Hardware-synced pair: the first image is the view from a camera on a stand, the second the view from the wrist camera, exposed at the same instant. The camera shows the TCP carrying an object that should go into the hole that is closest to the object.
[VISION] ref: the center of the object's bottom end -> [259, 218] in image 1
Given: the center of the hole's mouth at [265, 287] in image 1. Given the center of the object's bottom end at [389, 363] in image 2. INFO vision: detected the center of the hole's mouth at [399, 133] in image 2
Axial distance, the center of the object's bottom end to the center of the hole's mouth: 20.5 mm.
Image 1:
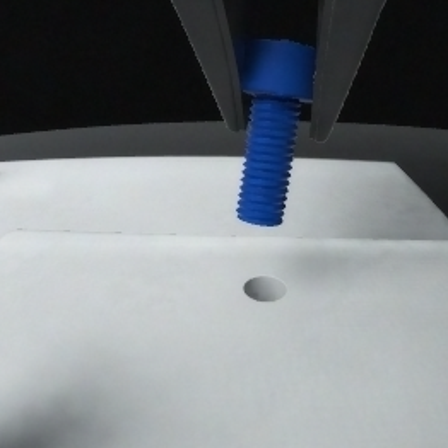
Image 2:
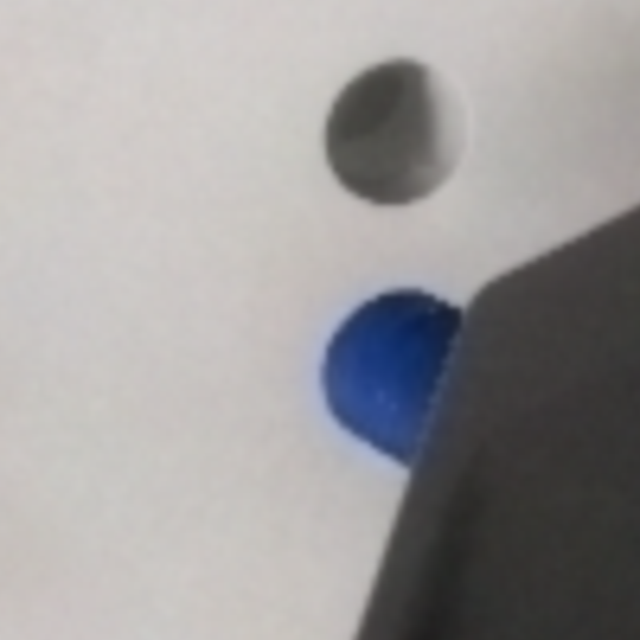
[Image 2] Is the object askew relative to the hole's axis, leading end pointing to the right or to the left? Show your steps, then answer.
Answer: Leading end at [389, 363]
10 mm back along its center line: [494, 421]
If it were straight, that would be at [451, 447]
The difference has a component of 46.8 px to the right
At about 20.74 px/mm, that's 46.8 / 20.74 = 2.3 mm
Its back end leans asin(2.3 / 10) = 13° that way, so its leading end points to the left
=> left

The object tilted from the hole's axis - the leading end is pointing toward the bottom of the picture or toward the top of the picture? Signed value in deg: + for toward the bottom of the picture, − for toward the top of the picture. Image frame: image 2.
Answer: 5

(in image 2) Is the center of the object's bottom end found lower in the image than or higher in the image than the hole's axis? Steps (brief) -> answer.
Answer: Leading end at [389, 363], hole at [399, 133]
Gap along the axis ≈ 20.5 mm
Pushed straight in, it lands at [293, 231]
Its miss has a component of 84.7 px toward the bottom of the picture
Scale that way ≈ 15.67 px/mm
Offset = 84.7 / 15.67 = 5.4 mm
=> lower
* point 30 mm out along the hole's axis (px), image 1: [272, 149]
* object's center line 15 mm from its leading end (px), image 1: [272, 128]
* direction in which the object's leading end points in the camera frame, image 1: [-0.11, 0.95, 0.29]
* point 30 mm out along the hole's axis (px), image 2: [586, 315]
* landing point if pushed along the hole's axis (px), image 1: [254, 313]
